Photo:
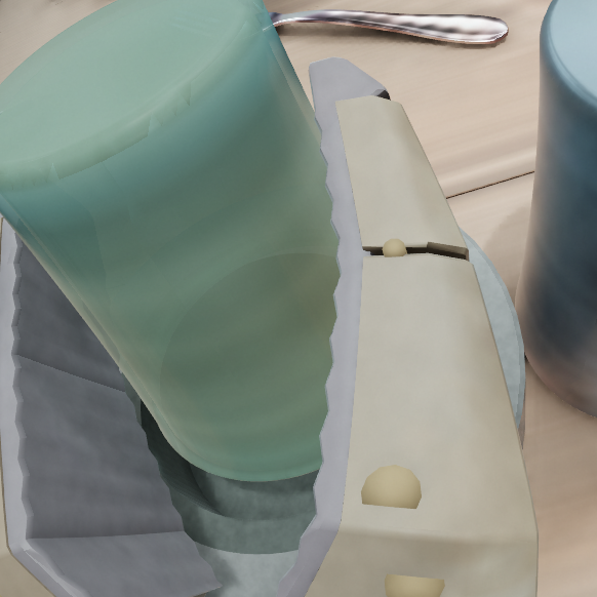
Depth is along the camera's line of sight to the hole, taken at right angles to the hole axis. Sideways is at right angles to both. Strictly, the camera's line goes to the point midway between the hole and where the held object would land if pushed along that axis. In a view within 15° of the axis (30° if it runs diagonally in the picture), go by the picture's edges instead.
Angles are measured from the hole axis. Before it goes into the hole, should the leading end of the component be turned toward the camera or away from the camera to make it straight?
away

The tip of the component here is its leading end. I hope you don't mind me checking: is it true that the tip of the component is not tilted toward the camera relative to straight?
No

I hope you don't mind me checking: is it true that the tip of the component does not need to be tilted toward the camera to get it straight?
Yes

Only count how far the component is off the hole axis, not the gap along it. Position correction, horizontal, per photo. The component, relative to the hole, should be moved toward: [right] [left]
Left

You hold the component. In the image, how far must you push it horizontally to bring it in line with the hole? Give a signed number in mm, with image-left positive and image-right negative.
+6.4 mm

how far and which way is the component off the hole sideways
6.4 mm right
